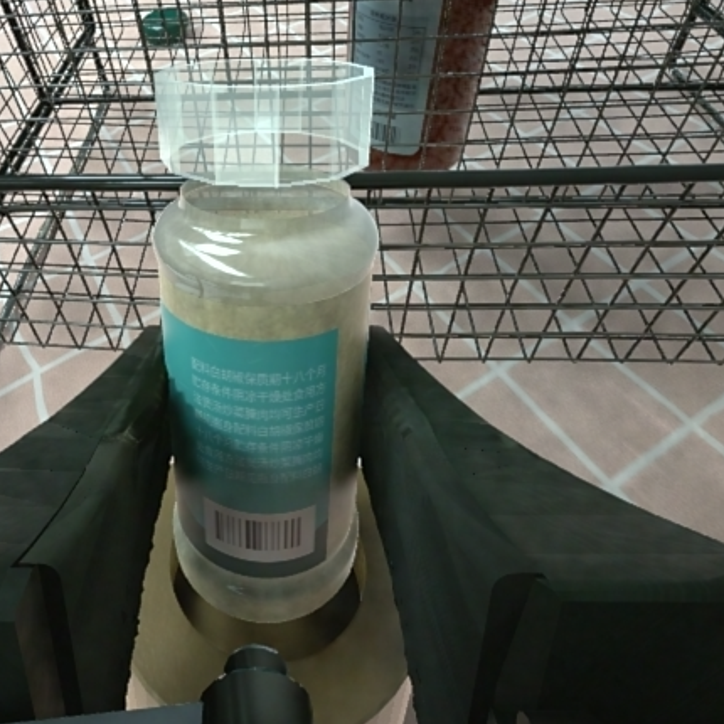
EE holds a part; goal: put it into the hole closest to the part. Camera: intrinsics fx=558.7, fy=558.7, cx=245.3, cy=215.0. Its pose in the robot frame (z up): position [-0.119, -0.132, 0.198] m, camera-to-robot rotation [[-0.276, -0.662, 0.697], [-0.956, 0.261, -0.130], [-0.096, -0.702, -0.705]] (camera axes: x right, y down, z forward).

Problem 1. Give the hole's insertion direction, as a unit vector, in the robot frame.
[-0.30, 0.19, -0.93]

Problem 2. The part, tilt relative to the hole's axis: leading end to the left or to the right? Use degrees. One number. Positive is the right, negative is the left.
1

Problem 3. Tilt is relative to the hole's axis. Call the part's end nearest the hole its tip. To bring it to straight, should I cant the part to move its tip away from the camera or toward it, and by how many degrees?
Tip away from the camera, 3°

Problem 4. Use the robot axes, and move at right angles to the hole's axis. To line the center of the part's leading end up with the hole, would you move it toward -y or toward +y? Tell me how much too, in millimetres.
0.6 mm -y

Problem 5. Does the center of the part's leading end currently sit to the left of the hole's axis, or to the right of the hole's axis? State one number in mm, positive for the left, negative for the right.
0.5

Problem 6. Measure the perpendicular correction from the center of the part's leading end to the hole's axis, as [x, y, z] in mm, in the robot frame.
[0.2, -0.6, -0.2]

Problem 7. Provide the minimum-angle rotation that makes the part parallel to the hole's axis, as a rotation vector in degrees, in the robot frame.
[0, -3, -1]
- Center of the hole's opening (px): (267,551)
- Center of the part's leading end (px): (265,536)
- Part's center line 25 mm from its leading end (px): (265,446)
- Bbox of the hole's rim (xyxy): [169, 471, 365, 662]
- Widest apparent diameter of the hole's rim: 199 px
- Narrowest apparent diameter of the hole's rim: 190 px
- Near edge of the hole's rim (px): (264,663)
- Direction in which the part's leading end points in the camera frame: [0.01, 0.93, 0.37]
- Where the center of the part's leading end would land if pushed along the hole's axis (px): (264,553)
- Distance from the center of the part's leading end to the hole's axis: 0.6 mm
